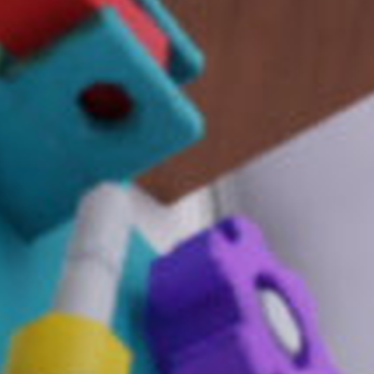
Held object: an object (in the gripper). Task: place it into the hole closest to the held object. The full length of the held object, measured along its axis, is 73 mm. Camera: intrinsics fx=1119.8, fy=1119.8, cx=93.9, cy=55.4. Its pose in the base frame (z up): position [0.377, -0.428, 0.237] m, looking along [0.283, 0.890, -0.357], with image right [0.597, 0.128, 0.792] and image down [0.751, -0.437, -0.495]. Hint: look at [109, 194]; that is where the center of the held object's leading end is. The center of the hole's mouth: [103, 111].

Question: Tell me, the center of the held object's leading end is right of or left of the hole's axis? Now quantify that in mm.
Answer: right, 3.2 mm
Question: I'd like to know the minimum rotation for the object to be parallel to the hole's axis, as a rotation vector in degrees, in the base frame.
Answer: [-3, 0, 1]
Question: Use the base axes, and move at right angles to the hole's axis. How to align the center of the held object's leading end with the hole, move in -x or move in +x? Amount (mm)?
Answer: -x, 3.8 mm
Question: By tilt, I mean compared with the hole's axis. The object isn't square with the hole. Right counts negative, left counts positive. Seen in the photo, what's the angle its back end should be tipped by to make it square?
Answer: -3°
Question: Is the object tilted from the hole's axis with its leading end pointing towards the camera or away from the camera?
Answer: towards
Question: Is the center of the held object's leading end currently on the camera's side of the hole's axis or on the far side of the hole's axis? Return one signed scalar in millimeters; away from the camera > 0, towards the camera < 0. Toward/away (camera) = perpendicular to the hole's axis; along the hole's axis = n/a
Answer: +2.2
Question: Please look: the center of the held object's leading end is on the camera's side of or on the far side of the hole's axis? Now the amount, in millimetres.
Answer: far side, 2.2 mm
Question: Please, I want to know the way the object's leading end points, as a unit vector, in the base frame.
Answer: [-0.04, 1.00, 0.07]
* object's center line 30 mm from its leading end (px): [76, 333]
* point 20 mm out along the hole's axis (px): [91, 180]
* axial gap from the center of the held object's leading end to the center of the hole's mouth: 19.9 mm
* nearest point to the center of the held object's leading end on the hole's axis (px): [91, 179]
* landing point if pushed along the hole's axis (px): [120, 125]
